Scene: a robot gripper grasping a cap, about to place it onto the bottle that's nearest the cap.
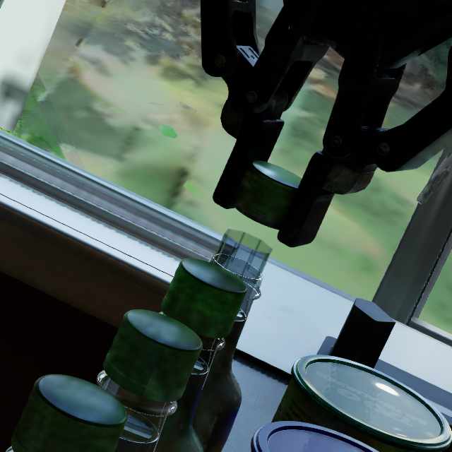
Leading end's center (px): (262, 215)
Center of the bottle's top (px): (248, 240)
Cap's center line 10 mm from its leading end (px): (272, 192)
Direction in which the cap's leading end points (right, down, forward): [-0.39, 0.88, 0.27]
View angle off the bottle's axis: 74 degrees
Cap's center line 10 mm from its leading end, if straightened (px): (272, 192)
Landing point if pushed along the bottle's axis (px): (251, 240)
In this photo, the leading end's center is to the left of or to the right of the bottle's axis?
Right
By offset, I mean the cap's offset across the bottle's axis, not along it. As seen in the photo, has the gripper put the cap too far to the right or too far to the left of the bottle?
It has put it too far to the right.
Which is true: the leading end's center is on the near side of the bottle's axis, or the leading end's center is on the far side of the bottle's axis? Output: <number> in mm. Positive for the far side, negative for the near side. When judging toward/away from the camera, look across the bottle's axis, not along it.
+1.8
